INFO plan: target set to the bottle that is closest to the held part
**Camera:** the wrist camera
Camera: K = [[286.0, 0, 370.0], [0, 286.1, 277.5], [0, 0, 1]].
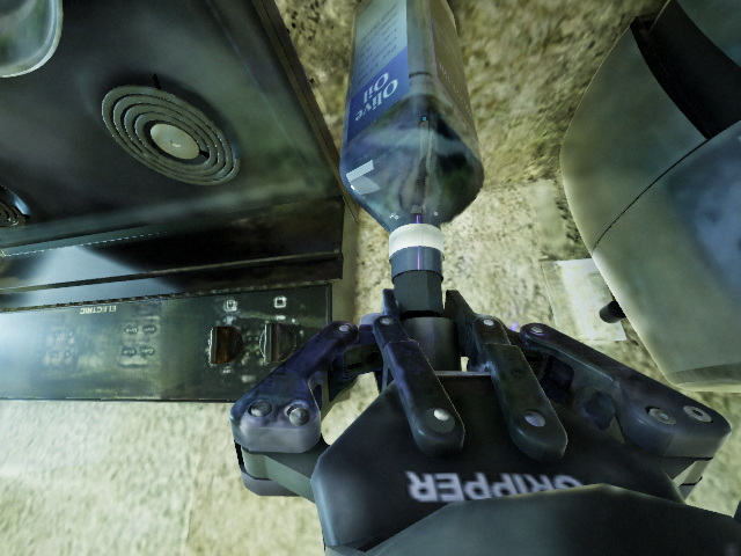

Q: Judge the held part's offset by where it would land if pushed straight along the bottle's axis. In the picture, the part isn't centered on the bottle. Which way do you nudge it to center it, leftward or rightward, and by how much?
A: Leftward, 3 mm

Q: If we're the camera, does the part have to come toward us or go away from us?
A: toward us
